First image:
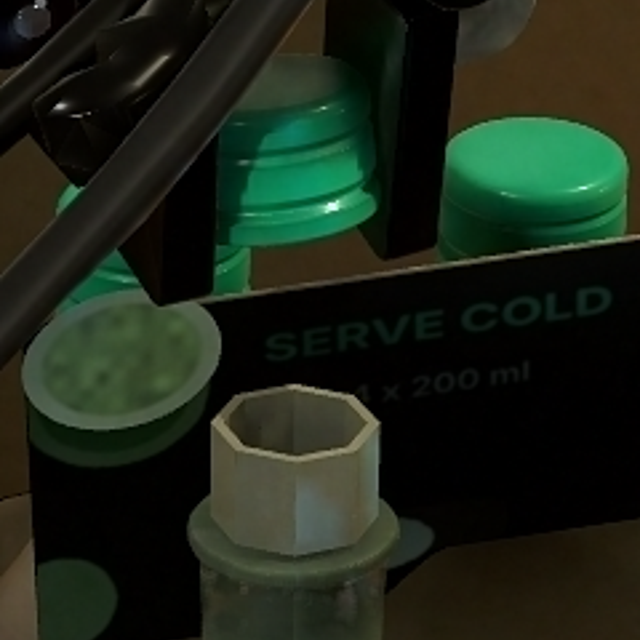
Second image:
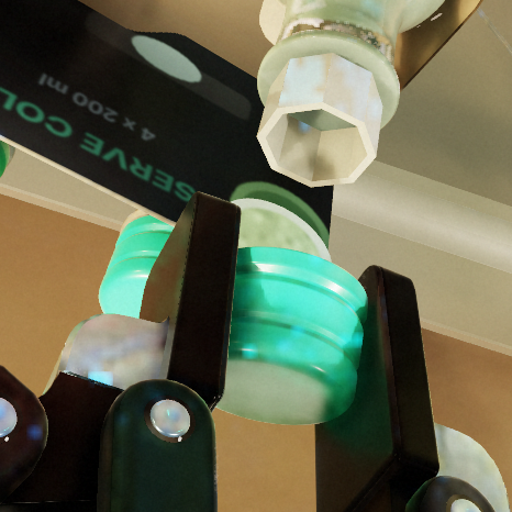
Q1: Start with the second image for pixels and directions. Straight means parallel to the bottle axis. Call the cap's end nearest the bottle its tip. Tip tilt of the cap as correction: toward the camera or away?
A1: As correction, the tip should be tilted 9° away from the camera.
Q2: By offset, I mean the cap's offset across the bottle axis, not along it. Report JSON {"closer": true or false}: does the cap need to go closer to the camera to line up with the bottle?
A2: {"closer": true}
